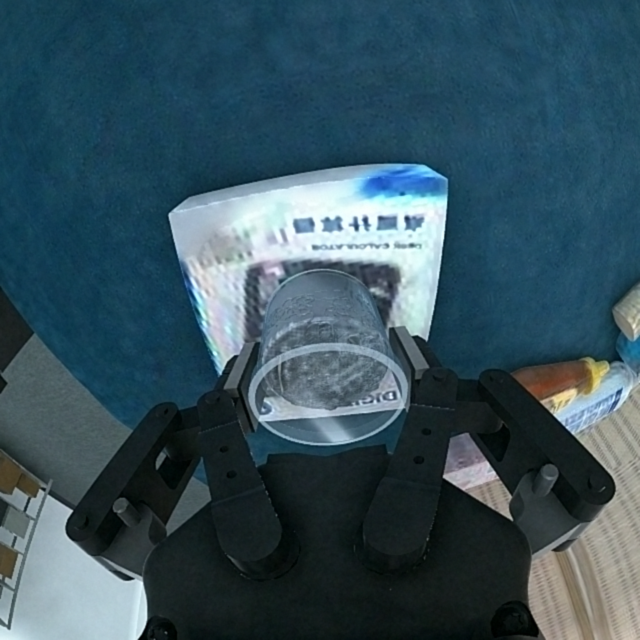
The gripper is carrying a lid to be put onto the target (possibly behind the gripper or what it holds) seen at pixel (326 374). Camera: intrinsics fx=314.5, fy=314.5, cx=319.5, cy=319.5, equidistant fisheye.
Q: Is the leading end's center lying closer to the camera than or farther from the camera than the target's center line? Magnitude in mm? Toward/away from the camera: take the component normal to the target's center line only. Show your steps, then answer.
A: Leading end at (328, 390), target at (326, 374)
Gap along the axis ≈ 11.4 mm
Pushed straight on, it lands at (326, 370)
Its miss has a component of 4.1 px closer to the camera
Scale that way ≈ 1.7 px/mm
Offset = 4.1 / 1.7 = 2.4 mm
So: 2.4 mm closer
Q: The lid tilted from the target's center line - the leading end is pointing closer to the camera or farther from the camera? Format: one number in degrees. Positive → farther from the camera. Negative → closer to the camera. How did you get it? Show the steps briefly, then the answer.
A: Leading end at (328, 390)
10 mm back along its center line: (329, 411)
If it were straight, that would be at (330, 411)
The difference has a component of 0.3 px farther from the camera
At about 1.67 px/mm, that's 0.3 / 1.67 = 0.2 mm
Its rear end leans asin(0.2 / 10) = 1° that way, so its leading end points closer to the camera
So: -1
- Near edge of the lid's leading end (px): (322, 330)
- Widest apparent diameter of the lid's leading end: 153 px
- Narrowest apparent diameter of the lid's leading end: 102 px
